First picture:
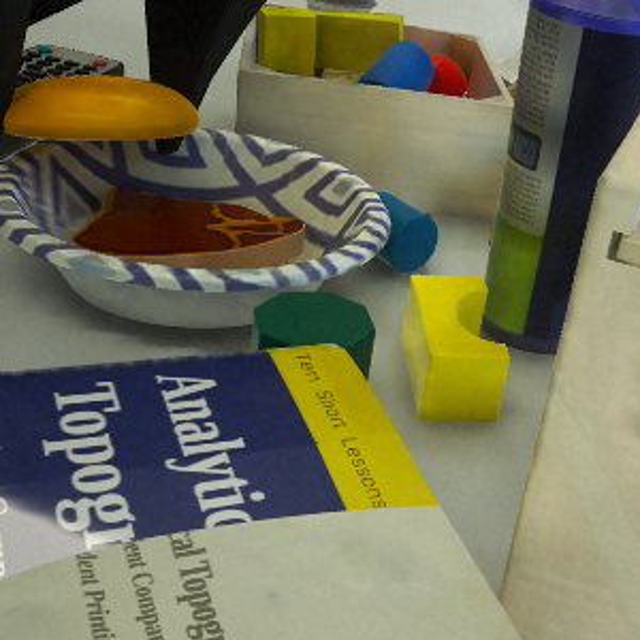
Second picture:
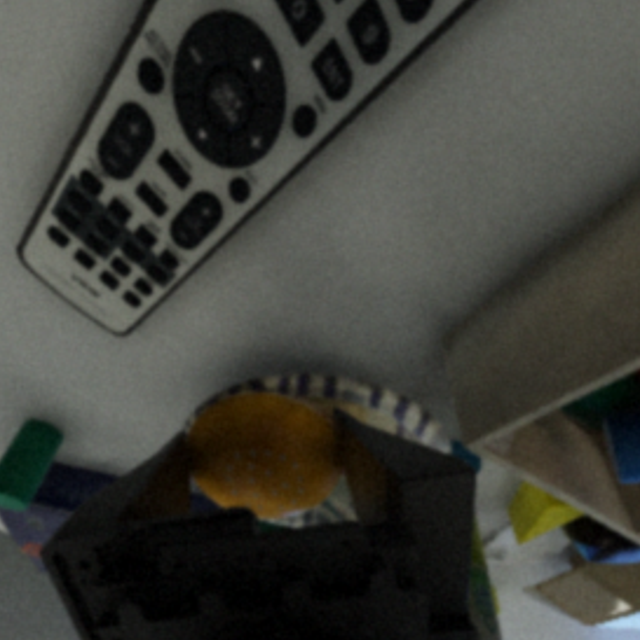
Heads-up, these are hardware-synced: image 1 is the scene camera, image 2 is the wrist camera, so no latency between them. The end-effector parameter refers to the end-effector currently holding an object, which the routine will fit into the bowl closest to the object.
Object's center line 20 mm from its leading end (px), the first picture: (95, 79)
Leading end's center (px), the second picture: (263, 453)
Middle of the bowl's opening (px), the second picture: (306, 476)
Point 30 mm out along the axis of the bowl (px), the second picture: (302, 524)
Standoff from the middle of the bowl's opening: 12.2 mm
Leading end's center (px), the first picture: (101, 132)
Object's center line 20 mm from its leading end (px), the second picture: (259, 482)
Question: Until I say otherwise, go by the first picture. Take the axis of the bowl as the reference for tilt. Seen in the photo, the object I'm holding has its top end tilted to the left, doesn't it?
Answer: Yes
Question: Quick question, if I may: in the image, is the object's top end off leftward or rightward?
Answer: It is off 4° leftward.
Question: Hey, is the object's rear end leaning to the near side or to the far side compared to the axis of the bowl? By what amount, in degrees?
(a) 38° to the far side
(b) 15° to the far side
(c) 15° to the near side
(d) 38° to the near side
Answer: b
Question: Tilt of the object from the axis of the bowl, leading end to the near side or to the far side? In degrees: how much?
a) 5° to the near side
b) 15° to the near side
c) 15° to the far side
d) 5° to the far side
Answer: b
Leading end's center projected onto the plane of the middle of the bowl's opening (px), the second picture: (266, 434)
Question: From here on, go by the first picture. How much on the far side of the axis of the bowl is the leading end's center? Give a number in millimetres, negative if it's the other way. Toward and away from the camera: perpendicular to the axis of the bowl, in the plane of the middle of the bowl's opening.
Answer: 24.3
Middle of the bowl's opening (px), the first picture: (198, 191)
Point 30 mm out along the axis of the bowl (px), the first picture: (199, 118)
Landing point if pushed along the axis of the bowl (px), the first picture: (102, 161)
